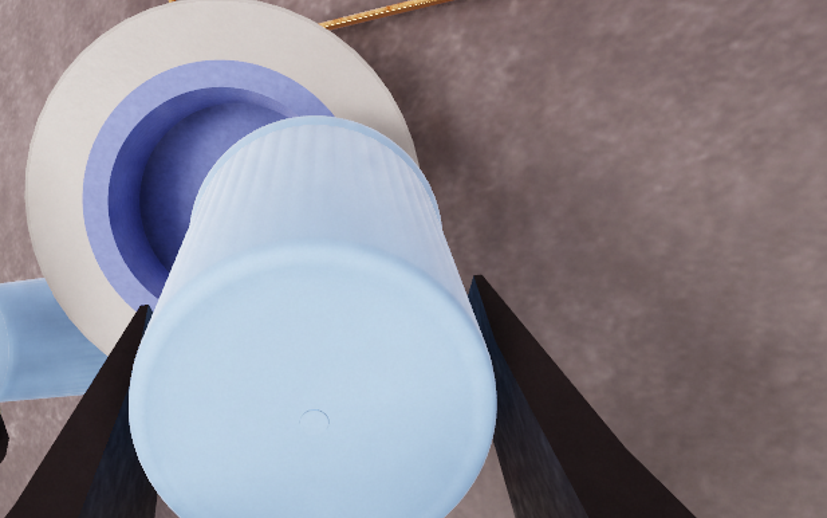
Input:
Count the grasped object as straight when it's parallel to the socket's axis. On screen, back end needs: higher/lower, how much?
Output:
Higher, 9°
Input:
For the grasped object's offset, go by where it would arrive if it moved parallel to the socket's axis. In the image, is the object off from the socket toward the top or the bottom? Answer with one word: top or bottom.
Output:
bottom
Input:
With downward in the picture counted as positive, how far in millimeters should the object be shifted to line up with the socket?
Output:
-11 mm
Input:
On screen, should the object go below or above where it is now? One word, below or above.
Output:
above
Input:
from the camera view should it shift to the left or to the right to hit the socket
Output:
to the left
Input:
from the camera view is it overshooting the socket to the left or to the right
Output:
to the right
